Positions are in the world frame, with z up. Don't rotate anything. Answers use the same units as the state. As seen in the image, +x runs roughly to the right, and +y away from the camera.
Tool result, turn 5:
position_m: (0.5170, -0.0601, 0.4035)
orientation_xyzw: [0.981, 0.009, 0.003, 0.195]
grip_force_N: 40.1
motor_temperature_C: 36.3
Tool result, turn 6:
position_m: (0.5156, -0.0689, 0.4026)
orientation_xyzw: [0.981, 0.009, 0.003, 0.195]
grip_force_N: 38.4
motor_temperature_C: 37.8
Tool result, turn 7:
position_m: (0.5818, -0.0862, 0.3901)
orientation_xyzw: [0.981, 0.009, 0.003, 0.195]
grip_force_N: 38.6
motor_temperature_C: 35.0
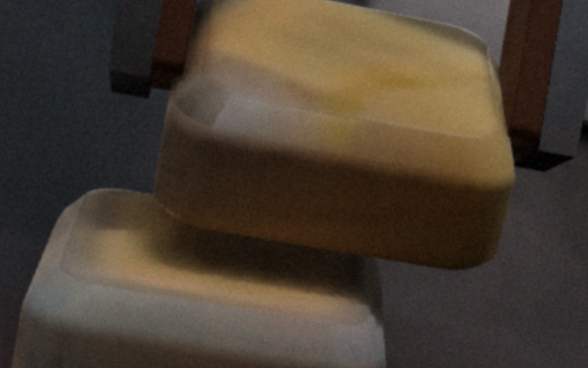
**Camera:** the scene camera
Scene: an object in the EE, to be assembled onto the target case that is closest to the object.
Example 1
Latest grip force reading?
38.6 N

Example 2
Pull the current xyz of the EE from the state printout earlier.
(0.5818, -0.0862, 0.3901)

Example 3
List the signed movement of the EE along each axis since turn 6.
(0.0662, -0.0173, -0.0125)

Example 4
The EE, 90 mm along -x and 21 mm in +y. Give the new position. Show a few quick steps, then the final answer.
Now at (0.5818, -0.0862, 0.3901)
Move by (-0.0900, 0.0210, 0.0000)
x: 0.5818 - 0.0900 = 0.4918
y: -0.0862 + 0.0210 = -0.0652
z: 0.3901 + 0.0000 = 0.3901
Answer: (0.4918, -0.0652, 0.3901)

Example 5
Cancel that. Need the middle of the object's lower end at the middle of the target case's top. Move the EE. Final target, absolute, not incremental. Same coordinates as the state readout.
(0.5728, -0.0955, 0.3833)
